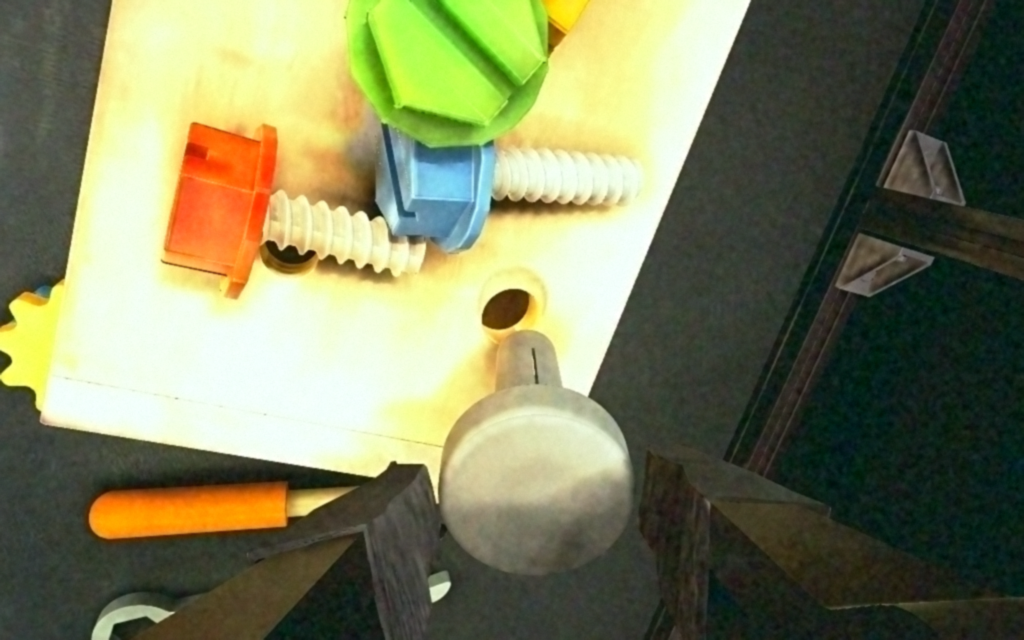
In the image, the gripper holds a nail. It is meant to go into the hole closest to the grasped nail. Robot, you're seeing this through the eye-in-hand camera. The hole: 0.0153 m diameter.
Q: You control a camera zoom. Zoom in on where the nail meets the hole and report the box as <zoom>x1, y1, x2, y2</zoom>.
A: <zoom>430, 260, 660, 490</zoom>
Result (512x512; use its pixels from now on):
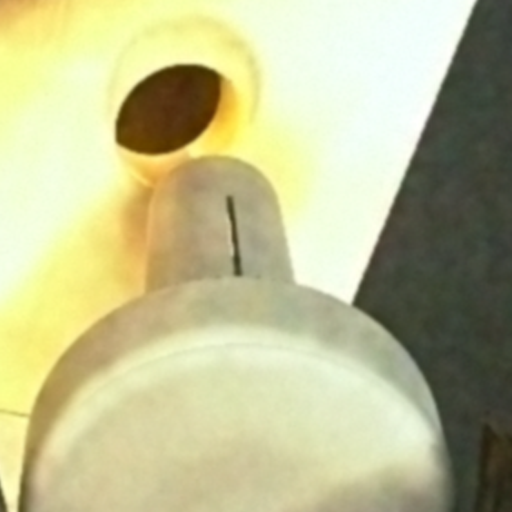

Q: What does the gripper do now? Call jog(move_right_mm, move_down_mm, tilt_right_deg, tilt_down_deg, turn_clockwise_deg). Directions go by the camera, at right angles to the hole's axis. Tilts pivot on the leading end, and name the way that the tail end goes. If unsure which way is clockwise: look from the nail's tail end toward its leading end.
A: jog(-0.5, -5.1, 13, -1, 0)
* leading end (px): [214, 213]
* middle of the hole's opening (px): [181, 129]
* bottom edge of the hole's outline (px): [181, 192]
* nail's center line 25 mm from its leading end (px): [223, 331]
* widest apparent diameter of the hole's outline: 137 px
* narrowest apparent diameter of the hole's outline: 122 px
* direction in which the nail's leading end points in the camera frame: [-0.01, -0.38, 0.93]
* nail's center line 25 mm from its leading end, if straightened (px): [285, 323]
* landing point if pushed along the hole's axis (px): [185, 170]
